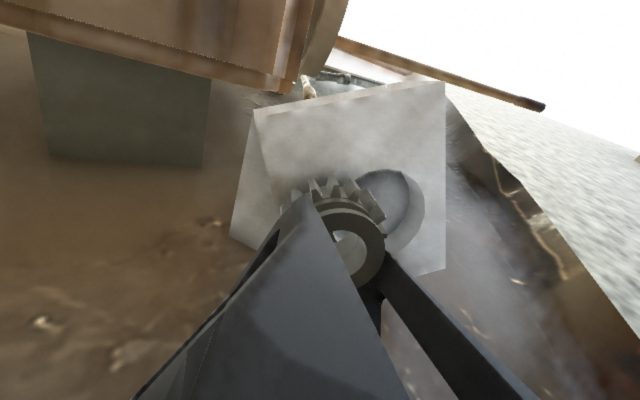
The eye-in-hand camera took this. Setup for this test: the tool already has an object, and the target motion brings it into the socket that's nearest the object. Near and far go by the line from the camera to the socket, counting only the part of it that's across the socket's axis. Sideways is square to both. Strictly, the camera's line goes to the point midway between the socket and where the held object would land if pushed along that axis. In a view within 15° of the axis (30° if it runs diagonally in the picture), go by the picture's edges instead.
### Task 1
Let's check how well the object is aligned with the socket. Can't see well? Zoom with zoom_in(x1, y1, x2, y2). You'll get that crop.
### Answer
zoom_in(110, 40, 470, 400)
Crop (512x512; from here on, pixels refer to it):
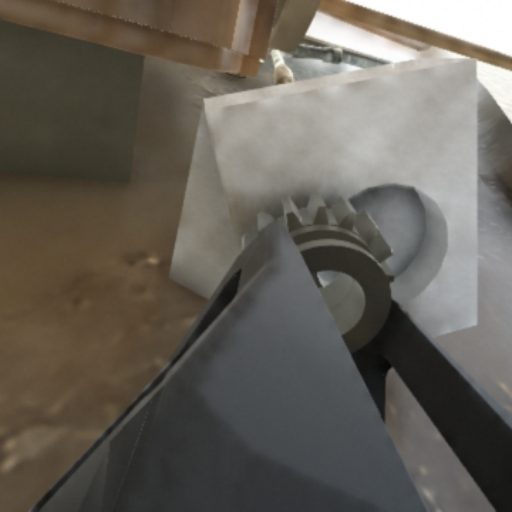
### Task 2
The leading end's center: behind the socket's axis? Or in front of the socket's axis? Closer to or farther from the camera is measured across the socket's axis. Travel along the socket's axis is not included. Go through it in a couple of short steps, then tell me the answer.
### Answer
Leading end at (311, 260), socket at (383, 251)
Gap along the axis ≈ 2.3 mm
Pushed straight in, it lands at (309, 257)
Its miss has a component of 39.4 px toward the viewer
Scale that way ≈ 3.13 px/mm
Offset = 39.4 / 3.13 = 12.6 mm
=> in front
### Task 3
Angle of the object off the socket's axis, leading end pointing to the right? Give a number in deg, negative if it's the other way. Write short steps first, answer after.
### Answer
Leading end at (311, 260)
10 mm back along its center line: (316, 279)
If it were straight, that would be at (320, 277)
The difference has a component of 3.7 px to the left
At about 4.05 px/mm, that's 3.7 / 4.05 = 0.9 mm
Its back end leans asin(0.9 / 10) = 5° that way, so its leading end points to the right
=> 5
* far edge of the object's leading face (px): (349, 308)
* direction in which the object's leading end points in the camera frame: [-0.12, -0.39, 0.91]
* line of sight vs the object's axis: 29 deg
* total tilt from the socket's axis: 5 deg
